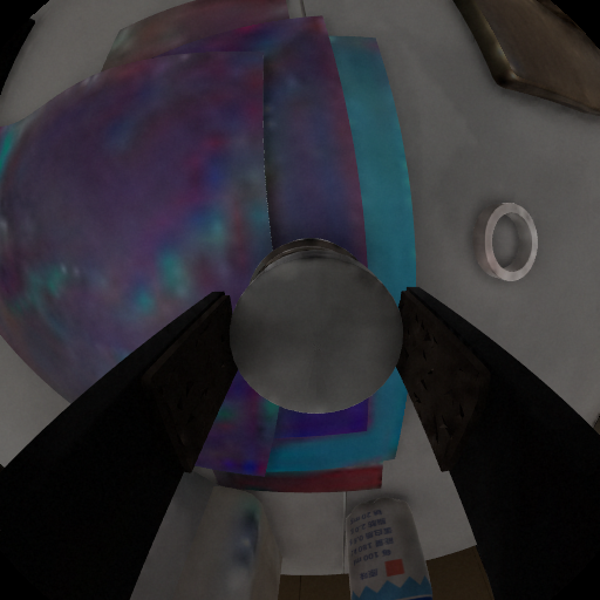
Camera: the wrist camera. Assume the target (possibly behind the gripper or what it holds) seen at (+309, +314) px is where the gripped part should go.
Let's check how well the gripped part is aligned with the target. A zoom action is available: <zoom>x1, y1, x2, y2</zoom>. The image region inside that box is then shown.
<zoom>140, 150, 420, 430</zoom>
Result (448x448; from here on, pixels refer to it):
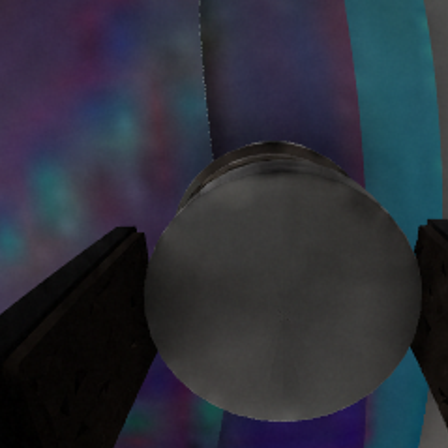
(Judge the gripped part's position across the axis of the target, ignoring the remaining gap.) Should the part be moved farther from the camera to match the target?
No
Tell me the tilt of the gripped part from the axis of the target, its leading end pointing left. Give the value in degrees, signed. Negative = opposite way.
0
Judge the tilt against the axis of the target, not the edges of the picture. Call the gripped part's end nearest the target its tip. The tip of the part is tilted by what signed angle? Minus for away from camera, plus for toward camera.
+4°
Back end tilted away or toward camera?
away
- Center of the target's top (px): (272, 263)
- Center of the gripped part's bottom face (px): (282, 281)
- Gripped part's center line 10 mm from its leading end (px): (282, 302)
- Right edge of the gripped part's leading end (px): (401, 280)
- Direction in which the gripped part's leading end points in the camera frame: [0.05, -0.31, 0.95]
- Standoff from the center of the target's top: 5 mm
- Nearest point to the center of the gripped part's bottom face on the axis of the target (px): (271, 270)
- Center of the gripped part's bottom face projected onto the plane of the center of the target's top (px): (282, 273)
